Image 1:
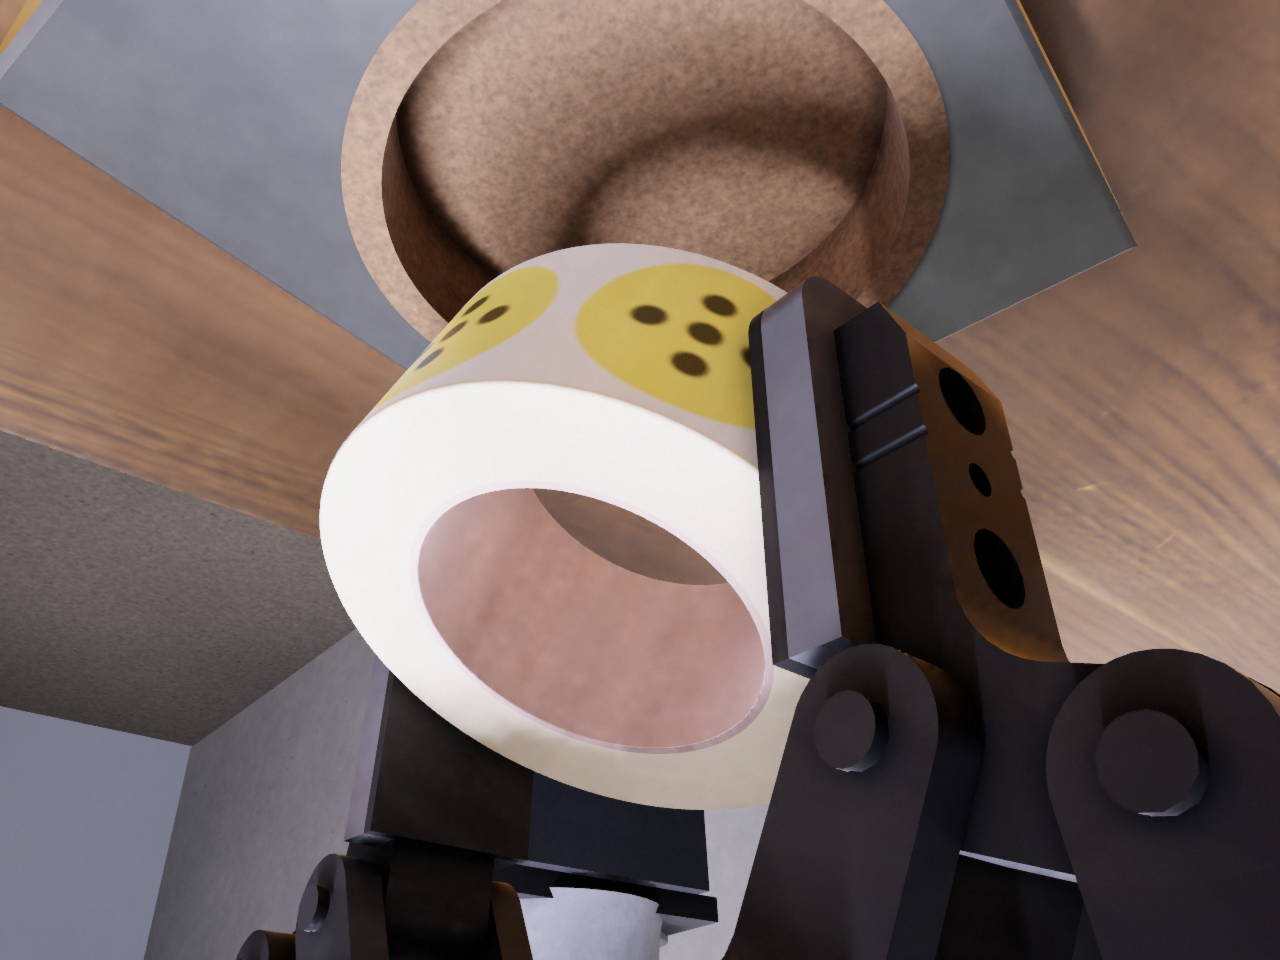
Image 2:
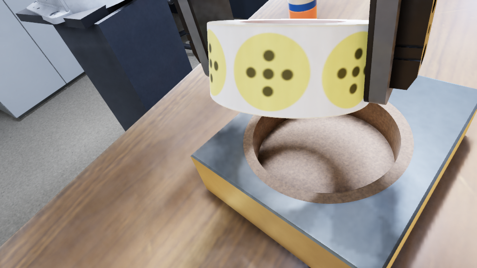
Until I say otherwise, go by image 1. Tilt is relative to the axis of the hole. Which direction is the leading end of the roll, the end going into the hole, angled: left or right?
right

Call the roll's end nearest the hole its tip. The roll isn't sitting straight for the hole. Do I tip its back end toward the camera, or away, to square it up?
Away

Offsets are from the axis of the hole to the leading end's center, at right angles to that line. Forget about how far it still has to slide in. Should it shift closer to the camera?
Yes

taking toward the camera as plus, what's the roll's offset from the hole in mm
-14.9 mm
